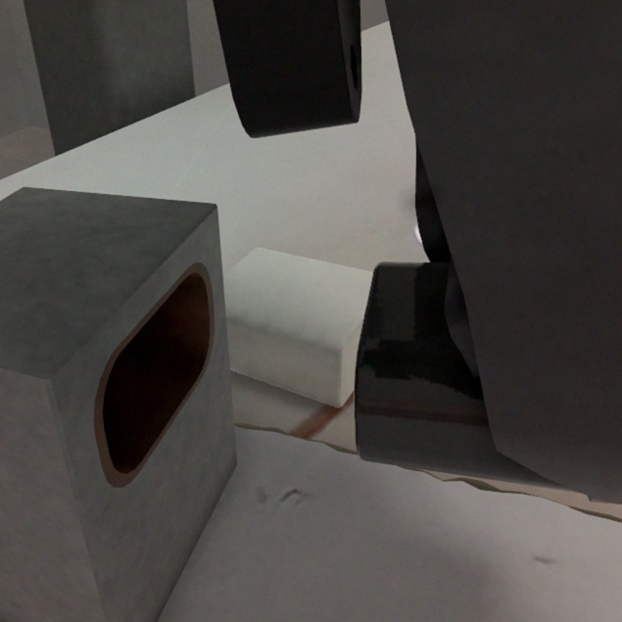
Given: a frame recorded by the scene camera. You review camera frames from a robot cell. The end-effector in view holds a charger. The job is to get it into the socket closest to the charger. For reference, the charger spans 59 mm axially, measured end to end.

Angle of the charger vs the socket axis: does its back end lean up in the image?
yes
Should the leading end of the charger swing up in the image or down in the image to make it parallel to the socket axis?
up
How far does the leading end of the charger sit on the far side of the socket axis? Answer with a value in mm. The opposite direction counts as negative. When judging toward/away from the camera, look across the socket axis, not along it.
4
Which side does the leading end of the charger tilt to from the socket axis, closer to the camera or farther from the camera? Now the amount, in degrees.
2° closer
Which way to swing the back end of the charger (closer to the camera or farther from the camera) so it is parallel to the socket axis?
closer
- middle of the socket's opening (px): [164, 366]
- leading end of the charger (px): [367, 352]
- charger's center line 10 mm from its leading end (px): [436, 358]
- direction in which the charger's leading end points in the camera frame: [-0.91, -0.03, 0.41]
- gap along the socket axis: 32 mm
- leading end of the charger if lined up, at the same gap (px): [354, 408]
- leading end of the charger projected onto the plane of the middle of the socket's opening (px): [183, 319]
